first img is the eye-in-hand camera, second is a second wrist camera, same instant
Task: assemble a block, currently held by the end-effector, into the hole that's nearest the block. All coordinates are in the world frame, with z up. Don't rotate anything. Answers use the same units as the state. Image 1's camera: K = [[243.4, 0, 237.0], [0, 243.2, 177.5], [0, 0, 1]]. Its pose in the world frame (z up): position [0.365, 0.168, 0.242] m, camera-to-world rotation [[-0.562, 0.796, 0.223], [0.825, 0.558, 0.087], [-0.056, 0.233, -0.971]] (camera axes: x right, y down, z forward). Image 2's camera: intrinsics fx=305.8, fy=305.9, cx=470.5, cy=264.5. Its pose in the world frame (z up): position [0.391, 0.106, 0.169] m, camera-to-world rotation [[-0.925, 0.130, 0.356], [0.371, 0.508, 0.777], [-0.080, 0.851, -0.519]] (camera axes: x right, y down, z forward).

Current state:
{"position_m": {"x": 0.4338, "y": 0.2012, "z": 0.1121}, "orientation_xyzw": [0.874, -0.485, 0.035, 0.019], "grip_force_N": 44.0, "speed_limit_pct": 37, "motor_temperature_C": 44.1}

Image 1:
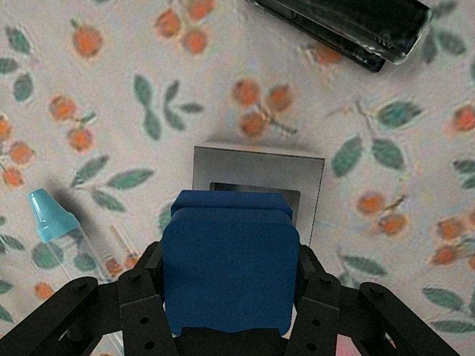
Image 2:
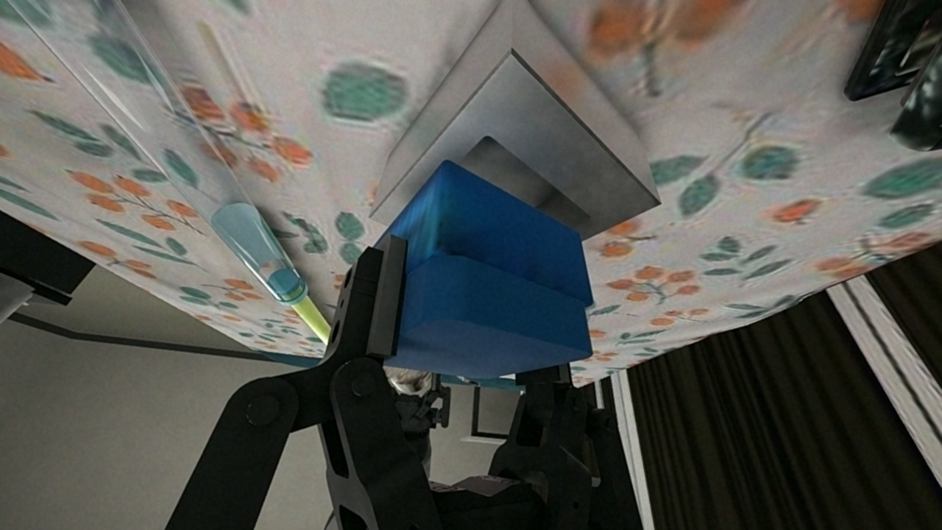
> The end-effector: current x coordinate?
0.4338 m
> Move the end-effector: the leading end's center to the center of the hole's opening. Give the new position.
{"x": 0.4289, "y": 0.2143, "z": 0.0908}
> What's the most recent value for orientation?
[0.874, -0.485, 0.035, 0.019]
